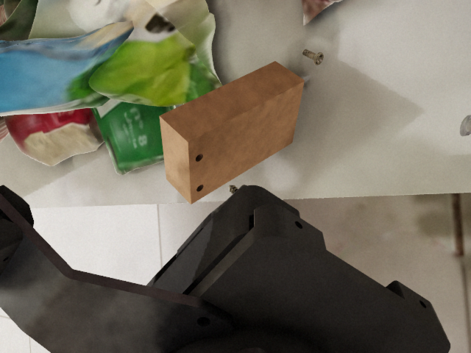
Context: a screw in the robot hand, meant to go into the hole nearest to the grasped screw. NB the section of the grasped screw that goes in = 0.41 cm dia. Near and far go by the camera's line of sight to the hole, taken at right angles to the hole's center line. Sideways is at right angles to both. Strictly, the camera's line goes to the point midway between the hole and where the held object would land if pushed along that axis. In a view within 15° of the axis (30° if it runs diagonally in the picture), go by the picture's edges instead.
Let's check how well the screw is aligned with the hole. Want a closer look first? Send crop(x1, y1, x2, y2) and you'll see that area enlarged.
crop(160, 110, 260, 210)
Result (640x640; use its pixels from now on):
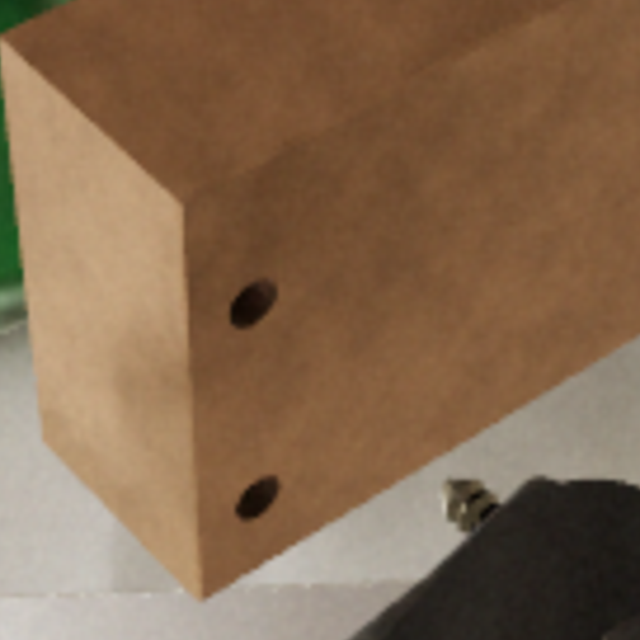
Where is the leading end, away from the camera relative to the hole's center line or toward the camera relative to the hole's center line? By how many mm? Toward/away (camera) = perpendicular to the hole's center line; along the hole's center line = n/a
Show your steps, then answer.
Leading end at (447, 485), hole at (253, 303)
Gap along the axis ≈ 22.4 mm
Pushed straight in, it lands at (272, 323)
Its miss has a component of 27.3 px away from the camera
Scale that way ≈ 6.84 px/mm
Offset = 27.3 / 6.84 = 4.0 mm
=> Away, 4.0 mm
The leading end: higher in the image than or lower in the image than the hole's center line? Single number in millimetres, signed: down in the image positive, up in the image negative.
+0.1
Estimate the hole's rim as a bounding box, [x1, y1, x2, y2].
[229, 278, 277, 329]
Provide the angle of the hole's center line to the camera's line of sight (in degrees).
56 degrees
